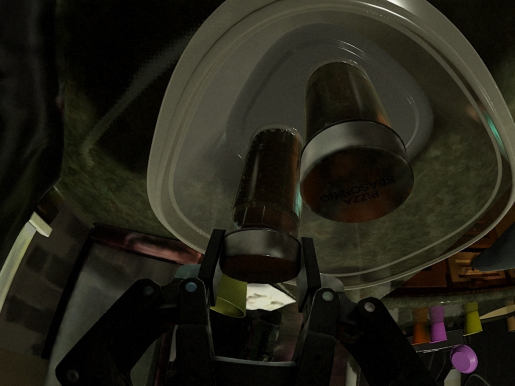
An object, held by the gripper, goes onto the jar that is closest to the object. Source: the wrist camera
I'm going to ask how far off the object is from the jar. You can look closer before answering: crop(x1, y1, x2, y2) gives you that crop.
crop(200, 160, 340, 300)
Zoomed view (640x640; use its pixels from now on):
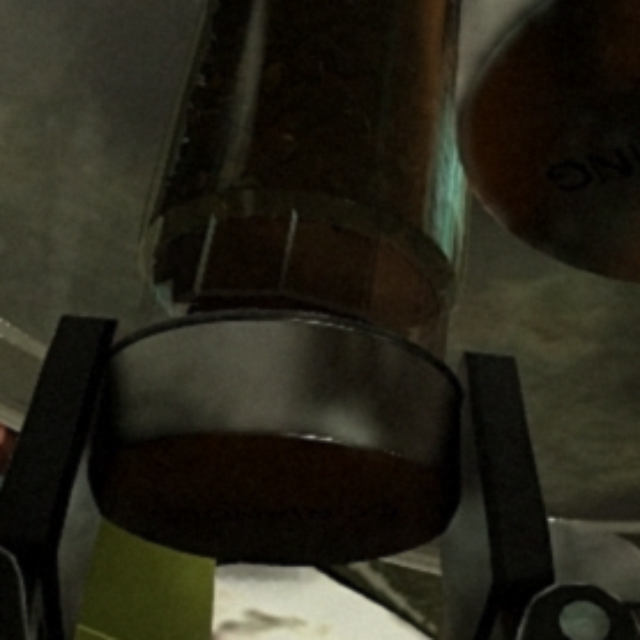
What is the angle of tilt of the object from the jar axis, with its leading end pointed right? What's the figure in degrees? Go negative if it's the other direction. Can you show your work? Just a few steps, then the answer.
Leading end at [277, 400]
10 mm back along its center line: [271, 476]
If it were straight, that would be at [264, 476]
The difference has a component of 6.8 px right
At about 8.65 px/mm, that's 6.8 / 8.65 = 0.8 mm
Its tail end leans asin(0.8 / 10) = 5° that way, so its leading end points left
So: -5
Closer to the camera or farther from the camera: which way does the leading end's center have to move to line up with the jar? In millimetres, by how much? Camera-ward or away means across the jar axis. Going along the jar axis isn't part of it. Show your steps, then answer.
Leading end at [277, 400], jar at [282, 374]
Gap along the axis ≈ 2.0 mm
Pushed straight on, it lands at [280, 386]
Its miss has a component of 12.2 px farther from the camera
Scale that way ≈ 3.74 px/mm
Offset = 12.2 / 3.74 = 3.3 mm
So: 3.3 mm closer
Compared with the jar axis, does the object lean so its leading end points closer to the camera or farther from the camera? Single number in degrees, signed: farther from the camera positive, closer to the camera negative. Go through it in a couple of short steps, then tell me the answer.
Leading end at [277, 400]
10 mm back along its center line: [271, 476]
If it were straight, that would be at [264, 476]
The difference has a component of 0.4 px closer to the camera
At about 3.17 px/mm, that's 0.4 / 3.17 = 0.1 mm
Its tail end leans asin(0.1 / 10) = 1° that way, so its leading end points farther from the camera
So: 1
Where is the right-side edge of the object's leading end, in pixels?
[460, 415]
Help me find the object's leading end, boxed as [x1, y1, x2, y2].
[92, 303, 465, 472]
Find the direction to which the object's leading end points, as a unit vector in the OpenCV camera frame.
[0.08, -0.77, 0.63]
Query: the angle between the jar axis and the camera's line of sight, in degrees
63
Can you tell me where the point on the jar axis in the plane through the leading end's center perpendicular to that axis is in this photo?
[280, 388]
